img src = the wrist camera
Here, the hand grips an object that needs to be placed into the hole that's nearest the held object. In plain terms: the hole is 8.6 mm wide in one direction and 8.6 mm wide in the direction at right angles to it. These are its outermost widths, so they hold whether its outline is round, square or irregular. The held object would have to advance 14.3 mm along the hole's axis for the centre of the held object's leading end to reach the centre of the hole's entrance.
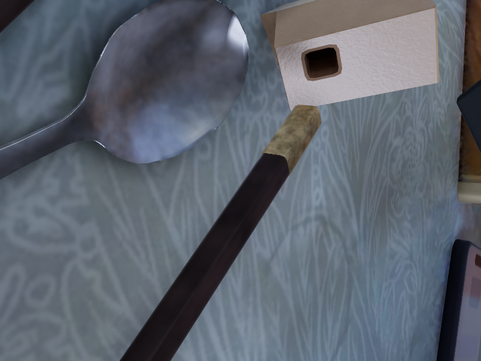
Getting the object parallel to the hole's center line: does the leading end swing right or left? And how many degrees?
Left, 23 degrees

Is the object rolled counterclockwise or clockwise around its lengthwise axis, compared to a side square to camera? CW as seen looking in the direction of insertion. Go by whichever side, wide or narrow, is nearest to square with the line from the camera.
Counterclockwise

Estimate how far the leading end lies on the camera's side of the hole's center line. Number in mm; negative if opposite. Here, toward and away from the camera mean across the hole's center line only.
-7.4

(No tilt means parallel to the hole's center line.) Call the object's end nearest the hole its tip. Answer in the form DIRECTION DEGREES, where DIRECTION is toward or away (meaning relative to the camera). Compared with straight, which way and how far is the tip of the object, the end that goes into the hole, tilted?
toward 3

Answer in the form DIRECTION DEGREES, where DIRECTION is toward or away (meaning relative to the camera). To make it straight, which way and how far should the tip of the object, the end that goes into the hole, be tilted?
away 3
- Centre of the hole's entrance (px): (321, 63)
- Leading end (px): (309, 113)
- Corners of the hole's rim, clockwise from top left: (303, 53), (335, 45), (339, 72), (308, 79)
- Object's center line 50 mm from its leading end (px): (220, 248)
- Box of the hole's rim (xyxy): [303, 45, 339, 79]
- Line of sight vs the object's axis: 42 degrees
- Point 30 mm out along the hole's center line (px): (327, 121)
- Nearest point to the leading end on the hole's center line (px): (324, 88)
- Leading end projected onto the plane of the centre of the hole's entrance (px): (307, 87)
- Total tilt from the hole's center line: 23 degrees
